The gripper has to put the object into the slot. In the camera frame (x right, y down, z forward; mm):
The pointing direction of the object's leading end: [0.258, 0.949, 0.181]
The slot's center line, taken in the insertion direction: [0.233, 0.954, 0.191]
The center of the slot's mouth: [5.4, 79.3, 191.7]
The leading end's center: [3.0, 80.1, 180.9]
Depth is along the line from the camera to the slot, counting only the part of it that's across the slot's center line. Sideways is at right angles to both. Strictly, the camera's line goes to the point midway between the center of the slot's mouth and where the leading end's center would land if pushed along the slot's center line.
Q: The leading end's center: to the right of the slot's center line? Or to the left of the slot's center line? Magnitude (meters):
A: Left, 0.0034 m
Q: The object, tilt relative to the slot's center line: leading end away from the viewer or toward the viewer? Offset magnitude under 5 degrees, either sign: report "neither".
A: neither
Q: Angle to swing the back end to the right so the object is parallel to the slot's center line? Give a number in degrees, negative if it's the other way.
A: 1.4
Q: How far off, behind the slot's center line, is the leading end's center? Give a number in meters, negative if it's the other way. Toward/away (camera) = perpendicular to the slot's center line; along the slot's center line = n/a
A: -0.0104
